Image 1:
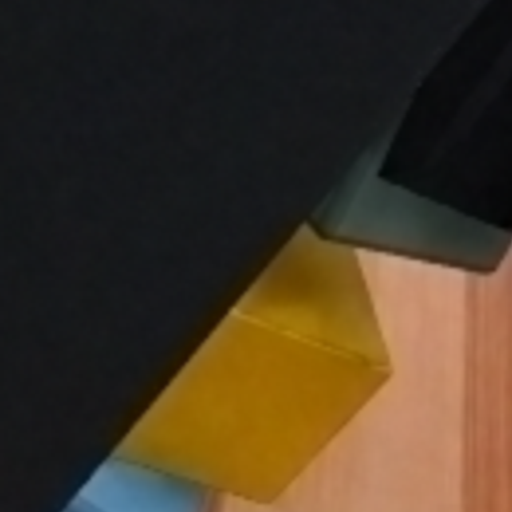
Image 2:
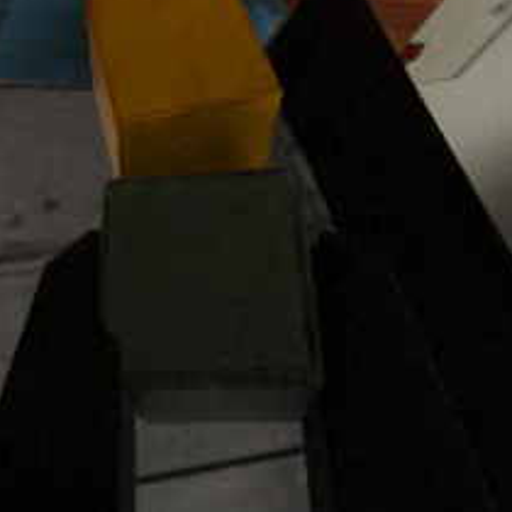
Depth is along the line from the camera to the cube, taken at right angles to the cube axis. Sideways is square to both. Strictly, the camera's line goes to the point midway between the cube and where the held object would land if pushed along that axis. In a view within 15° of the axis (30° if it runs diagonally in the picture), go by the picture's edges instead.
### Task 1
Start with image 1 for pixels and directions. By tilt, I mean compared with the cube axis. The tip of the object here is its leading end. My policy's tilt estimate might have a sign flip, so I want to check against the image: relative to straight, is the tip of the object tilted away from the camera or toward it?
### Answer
The tip is tilted toward the camera.
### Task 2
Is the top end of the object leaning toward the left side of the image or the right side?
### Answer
Left side
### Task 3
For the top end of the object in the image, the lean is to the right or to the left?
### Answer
left
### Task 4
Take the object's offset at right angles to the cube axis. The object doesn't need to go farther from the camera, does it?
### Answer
No, it doesn't.
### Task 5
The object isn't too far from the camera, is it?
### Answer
Yes, it is.
